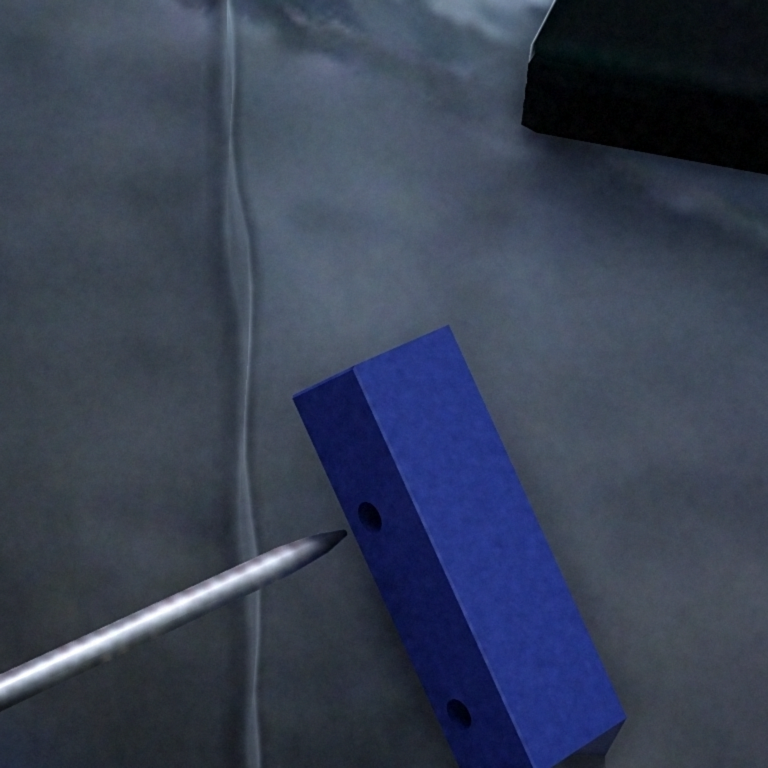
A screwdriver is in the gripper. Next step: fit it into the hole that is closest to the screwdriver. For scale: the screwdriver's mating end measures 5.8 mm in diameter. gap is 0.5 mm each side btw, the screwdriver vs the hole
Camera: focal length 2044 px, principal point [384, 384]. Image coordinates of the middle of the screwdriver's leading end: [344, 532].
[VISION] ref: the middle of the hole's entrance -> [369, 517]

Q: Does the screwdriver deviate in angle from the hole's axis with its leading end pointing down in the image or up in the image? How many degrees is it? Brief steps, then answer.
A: Leading end at [344, 532]
50 mm back along its center line: [141, 628]
If it were straight, that would be at [142, 634]
The difference has a component of 5.6 px up in the image
At about 5.57 px/mm, that's 5.6 / 5.57 = 1.0 mm
Its back end leans asin(1.0 / 50) = 1° that way, so its leading end points down in the image
So: 1° down

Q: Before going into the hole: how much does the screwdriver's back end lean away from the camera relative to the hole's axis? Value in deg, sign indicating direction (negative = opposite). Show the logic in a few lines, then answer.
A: Leading end at [344, 532]
50 mm back along its center line: [141, 628]
If it were straight, that would be at [142, 634]
The difference has a component of 1.9 px towards the camera
At about 2.74 px/mm, that's 1.9 / 2.74 = 0.7 mm
Its back end leans asin(0.7 / 50) = 1° that way, so its leading end points away from the camera
So: -1

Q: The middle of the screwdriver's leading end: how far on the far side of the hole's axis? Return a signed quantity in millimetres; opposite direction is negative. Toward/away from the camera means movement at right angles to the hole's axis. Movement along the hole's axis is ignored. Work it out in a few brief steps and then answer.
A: Leading end at [344, 532], hole at [369, 517]
Gap along the axis ≈ 5.9 mm
Pushed straight in, it lands at [366, 521]
Its miss has a component of 4.8 px away from the camera
Scale that way ≈ 3.0 px/mm
Offset = 4.8 / 3.0 = 1.6 mm
So: 1.6

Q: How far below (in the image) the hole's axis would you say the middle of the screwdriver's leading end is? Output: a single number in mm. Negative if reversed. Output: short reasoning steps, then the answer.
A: Leading end at [344, 532], hole at [369, 517]
Gap along the axis ≈ 5.9 mm
Pushed straight in, it lands at [366, 521]
Its miss has a component of 2.2 px down in the image
Scale that way ≈ 5.09 px/mm
Offset = 2.2 / 5.09 = 0.4 mm
So: 0.4
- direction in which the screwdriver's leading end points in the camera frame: [0.72, -0.30, 0.63]
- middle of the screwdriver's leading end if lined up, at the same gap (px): [348, 528]
